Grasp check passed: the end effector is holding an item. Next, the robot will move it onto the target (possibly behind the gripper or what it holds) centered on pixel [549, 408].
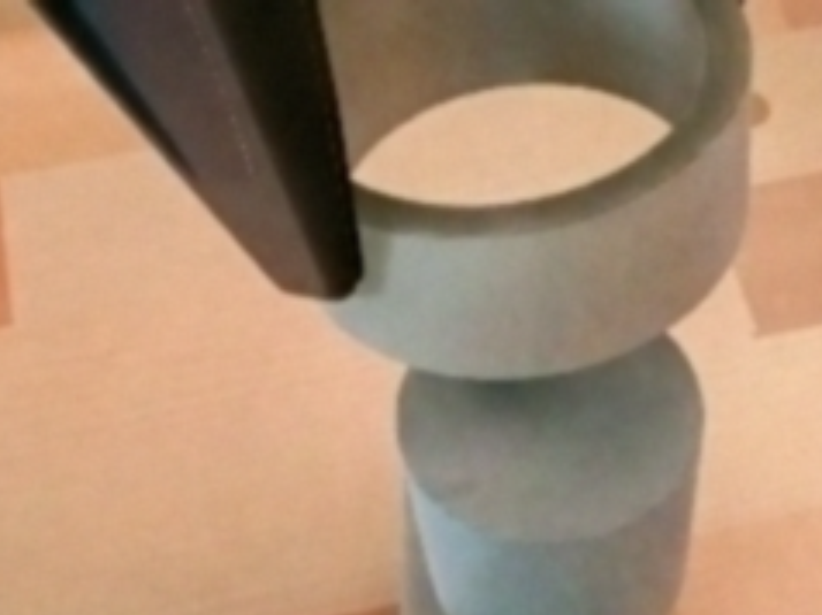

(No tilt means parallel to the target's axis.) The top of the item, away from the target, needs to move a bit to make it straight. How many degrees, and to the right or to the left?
4° to the right
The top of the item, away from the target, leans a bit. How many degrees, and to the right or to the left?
4° to the left
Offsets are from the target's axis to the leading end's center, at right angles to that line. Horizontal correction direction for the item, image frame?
right
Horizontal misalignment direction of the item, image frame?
left
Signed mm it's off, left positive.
1.3 mm
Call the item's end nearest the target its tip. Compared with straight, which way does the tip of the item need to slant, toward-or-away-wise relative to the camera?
Away from the camera
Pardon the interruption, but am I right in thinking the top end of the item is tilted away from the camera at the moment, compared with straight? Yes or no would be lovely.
Yes
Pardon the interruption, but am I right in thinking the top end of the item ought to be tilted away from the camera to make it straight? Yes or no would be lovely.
No
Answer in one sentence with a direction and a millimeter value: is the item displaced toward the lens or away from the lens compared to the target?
It is displaced 13.0 mm away from the lens.
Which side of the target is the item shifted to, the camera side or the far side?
The far side, 13.0 mm.
